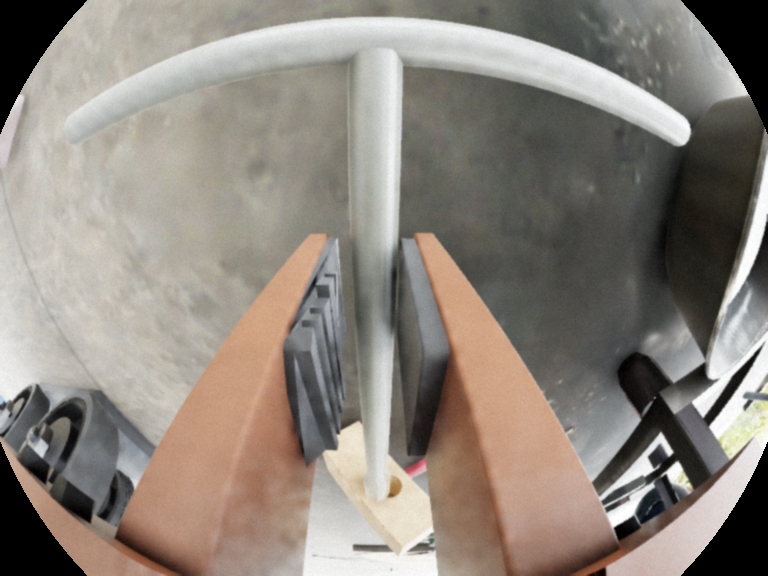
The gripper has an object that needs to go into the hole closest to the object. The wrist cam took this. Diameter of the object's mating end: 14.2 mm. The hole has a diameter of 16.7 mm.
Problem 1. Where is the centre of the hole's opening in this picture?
(388, 486)

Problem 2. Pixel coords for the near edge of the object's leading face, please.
(377, 501)

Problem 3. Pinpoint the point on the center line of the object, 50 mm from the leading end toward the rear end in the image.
(376, 458)

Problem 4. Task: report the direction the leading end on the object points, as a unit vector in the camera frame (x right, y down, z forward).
[-0.01, 0.86, 0.52]

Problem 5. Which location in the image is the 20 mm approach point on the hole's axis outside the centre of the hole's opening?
(389, 474)

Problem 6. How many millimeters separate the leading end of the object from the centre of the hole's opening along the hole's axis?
4.7 mm

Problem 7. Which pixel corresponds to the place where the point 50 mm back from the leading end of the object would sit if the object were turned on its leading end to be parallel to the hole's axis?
(375, 455)

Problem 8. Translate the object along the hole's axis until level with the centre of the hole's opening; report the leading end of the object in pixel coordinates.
(377, 493)

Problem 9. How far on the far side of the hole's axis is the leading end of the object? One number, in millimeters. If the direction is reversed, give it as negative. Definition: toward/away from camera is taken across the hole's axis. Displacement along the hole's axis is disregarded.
-5.0

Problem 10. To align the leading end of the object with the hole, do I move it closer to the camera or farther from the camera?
farther

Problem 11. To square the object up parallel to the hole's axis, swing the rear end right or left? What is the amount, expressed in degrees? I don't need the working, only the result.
0°

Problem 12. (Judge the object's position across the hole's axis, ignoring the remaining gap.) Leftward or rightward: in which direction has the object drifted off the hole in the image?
Leftward

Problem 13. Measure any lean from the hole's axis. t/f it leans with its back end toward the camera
true

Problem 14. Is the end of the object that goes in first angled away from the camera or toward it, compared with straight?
away
